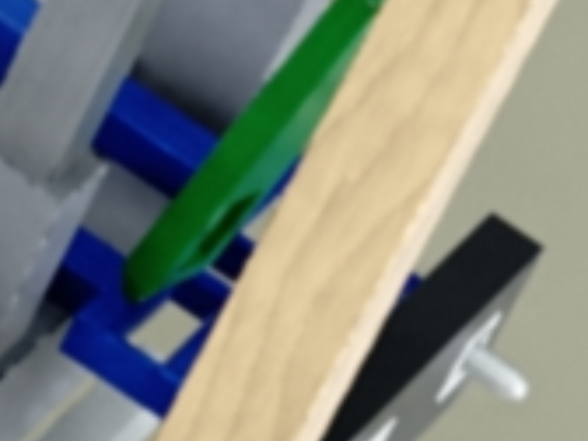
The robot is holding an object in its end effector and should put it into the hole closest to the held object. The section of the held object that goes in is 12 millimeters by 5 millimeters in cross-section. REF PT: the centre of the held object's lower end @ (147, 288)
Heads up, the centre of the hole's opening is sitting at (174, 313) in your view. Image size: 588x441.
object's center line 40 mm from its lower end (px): (323, 68)
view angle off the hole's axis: 54°
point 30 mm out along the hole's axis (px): (272, 123)
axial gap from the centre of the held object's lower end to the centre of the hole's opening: 1.5 mm
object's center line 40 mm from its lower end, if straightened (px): (278, 33)
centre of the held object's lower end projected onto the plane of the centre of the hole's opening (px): (142, 298)
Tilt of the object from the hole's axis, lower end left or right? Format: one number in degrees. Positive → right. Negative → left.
-9
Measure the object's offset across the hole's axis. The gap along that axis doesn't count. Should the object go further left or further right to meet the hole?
right
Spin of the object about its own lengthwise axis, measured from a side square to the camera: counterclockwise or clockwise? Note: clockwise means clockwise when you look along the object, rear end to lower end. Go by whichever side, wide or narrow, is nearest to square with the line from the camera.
clockwise
